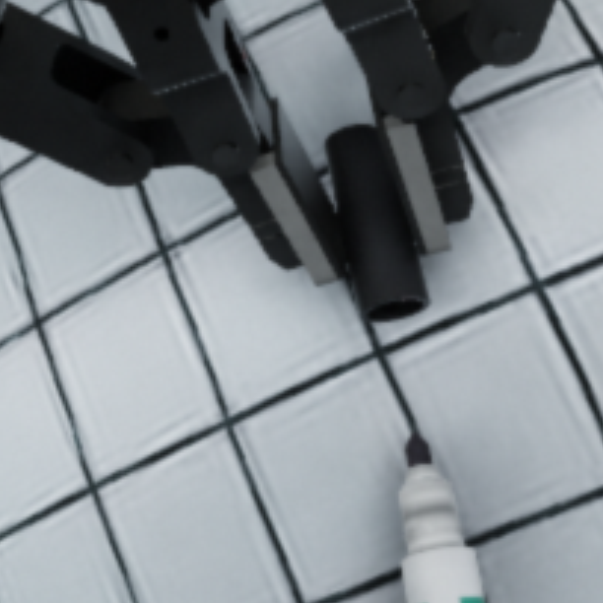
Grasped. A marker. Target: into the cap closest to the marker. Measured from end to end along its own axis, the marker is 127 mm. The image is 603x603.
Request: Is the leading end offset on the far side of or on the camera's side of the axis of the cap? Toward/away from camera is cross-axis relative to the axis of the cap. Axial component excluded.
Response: camera's side
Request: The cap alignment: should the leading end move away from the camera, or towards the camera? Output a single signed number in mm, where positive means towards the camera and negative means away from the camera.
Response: -5.0
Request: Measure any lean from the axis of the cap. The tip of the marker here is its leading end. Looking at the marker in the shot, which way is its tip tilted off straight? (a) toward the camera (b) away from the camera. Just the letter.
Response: b
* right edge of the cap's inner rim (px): (423, 304)
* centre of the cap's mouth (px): (395, 310)
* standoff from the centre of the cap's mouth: 28.0 mm
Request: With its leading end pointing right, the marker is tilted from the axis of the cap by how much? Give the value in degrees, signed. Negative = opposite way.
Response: 1
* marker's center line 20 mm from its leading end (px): (432, 526)
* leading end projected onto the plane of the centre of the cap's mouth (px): (384, 304)
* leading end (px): (414, 432)
